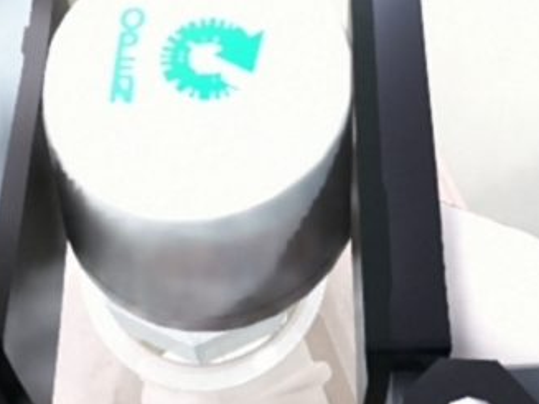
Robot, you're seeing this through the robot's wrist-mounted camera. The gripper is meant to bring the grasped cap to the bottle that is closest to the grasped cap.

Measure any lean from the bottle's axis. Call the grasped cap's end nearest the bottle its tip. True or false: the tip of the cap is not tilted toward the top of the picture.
True

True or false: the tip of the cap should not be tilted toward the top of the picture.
False

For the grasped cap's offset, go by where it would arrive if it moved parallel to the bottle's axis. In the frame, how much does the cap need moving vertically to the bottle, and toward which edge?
2.1 mm, toward the bottom edge

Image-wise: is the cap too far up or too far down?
Too far up

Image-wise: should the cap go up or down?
Down

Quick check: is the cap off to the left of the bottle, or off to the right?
It's off to the right.

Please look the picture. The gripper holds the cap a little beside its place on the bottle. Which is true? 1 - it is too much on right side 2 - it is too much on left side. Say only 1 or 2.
1
